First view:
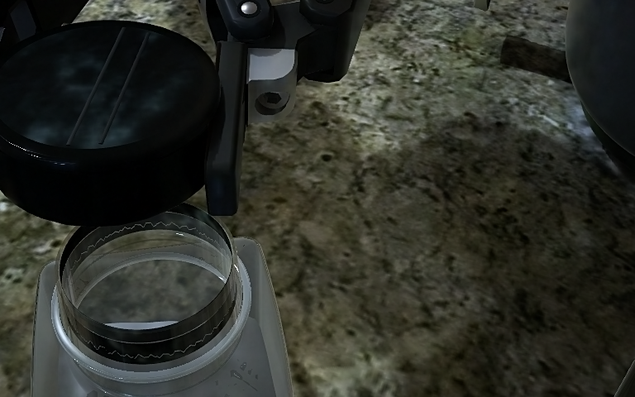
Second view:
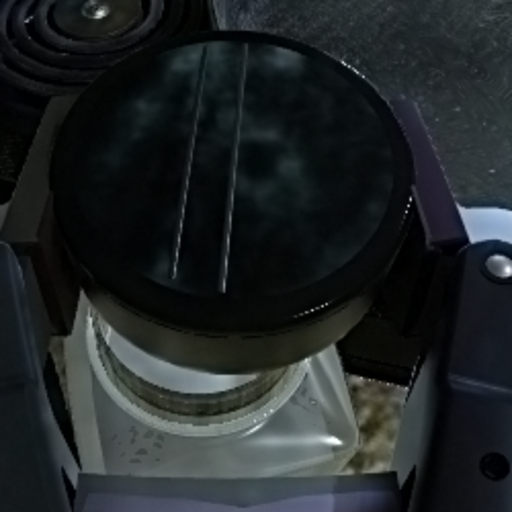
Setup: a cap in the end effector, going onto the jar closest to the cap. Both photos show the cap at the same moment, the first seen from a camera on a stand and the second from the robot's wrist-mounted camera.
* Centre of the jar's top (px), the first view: [147, 259]
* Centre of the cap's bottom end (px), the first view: [109, 147]
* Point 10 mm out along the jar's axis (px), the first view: [143, 234]
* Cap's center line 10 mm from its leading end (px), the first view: [104, 115]
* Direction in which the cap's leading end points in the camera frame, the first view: [-0.05, 0.72, 0.69]
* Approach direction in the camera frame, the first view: [-0.04, 0.70, 0.72]
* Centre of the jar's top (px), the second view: [198, 295]
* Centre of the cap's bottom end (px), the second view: [231, 221]
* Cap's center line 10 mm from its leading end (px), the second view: [232, 187]
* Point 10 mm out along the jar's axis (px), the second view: [197, 273]
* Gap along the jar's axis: 36.4 mm
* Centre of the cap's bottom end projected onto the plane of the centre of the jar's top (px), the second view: [226, 313]
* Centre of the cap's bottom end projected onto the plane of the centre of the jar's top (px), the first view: [126, 246]
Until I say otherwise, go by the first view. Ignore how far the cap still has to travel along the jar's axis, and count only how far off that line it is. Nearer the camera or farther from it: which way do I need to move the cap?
Nearer the camera.
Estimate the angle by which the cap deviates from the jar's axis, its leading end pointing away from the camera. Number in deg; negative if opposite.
-2
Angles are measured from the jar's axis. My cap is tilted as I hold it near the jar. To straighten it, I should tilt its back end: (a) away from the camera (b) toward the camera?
b
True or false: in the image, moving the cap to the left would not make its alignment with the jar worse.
False
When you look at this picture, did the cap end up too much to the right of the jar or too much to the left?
left
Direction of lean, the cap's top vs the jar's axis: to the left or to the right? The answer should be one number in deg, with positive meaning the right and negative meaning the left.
1
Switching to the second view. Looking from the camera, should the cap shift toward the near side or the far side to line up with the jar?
Far side
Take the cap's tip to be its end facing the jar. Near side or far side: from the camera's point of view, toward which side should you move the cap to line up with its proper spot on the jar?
Far side
